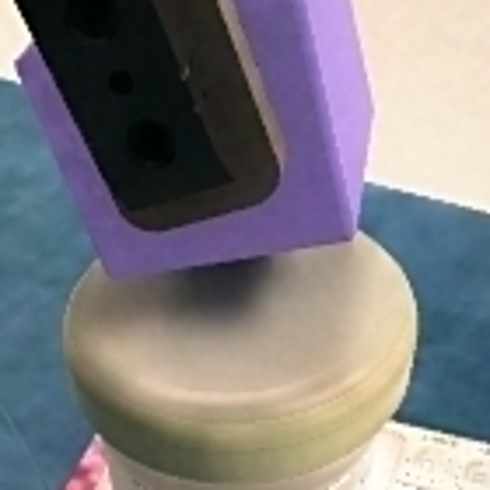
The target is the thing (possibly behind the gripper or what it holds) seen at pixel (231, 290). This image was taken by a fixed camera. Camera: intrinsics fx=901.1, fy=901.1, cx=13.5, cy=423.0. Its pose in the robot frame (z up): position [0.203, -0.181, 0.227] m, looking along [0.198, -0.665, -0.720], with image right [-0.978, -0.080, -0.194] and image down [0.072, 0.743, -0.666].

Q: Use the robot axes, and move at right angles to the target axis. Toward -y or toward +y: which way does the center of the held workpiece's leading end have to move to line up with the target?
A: +y
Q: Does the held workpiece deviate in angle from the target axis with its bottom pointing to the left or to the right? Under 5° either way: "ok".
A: right
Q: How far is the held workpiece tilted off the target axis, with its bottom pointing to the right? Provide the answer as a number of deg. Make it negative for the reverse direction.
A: 13.6
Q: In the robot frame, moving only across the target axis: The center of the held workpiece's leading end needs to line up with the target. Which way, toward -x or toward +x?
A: +x
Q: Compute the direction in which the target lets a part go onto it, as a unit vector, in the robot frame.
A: [0.00, 0.00, -1.00]
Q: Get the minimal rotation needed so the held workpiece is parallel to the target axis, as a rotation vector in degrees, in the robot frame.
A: [-8, -13, 0]
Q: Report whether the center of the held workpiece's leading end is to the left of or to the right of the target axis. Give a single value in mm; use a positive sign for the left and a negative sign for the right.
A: -2.2
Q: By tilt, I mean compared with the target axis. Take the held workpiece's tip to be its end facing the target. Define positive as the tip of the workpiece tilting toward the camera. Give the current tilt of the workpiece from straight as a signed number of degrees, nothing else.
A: 7.1
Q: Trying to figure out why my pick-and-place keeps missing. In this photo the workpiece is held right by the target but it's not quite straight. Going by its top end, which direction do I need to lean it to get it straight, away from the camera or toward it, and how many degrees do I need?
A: Toward the camera, 7.1°
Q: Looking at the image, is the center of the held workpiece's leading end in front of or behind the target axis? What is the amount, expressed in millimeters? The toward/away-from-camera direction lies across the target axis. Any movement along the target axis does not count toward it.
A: 9.8 mm behind
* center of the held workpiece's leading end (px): (244, 196)
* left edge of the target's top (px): (76, 298)
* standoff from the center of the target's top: 10.5 mm
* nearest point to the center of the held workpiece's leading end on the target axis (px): (229, 235)
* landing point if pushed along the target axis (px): (244, 251)
